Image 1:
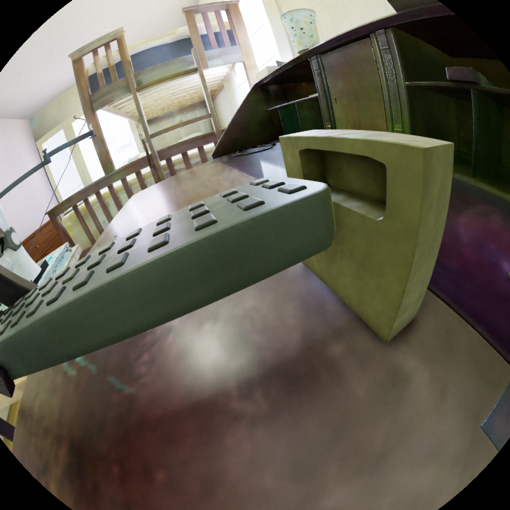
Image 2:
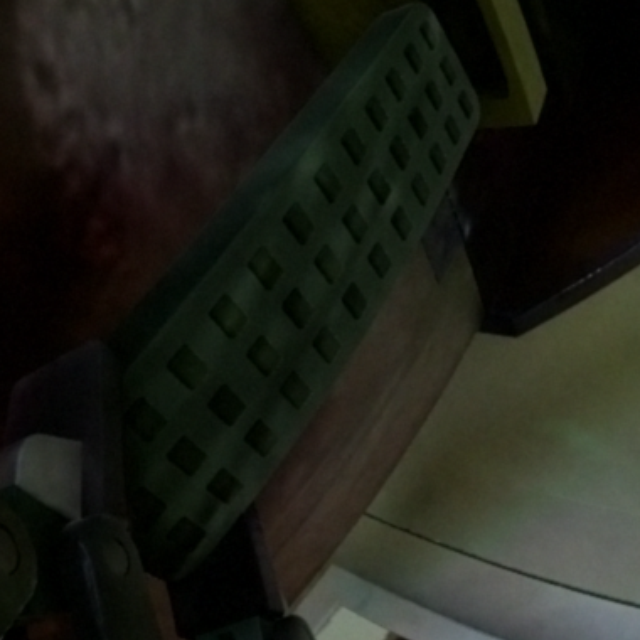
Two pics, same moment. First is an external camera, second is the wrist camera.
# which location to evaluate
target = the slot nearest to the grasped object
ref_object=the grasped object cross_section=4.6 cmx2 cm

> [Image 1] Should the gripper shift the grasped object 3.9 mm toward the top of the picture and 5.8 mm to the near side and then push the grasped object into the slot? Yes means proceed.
No. Twist the grasped object 6 degrees clockwise, as seen from its tail end. Then make that move, and push it straight in.
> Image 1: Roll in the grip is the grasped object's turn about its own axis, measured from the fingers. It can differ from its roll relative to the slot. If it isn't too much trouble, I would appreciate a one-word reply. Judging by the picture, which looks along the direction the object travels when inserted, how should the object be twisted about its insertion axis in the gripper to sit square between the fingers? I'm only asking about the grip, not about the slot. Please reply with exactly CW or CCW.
CW
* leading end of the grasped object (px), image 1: (303, 200)
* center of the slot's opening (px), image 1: (335, 178)
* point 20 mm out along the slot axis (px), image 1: (290, 193)
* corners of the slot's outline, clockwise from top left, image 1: (297, 147), (386, 159), (384, 224), (305, 190)
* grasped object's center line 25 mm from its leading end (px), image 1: (240, 225)
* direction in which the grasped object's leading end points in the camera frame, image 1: [0.90, -0.40, 0.18]
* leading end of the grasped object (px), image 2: (435, 59)
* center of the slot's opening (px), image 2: (465, 45)
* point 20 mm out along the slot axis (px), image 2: (448, 77)
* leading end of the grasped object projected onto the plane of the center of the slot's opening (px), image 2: (447, 38)
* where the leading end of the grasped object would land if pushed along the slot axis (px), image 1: (330, 190)
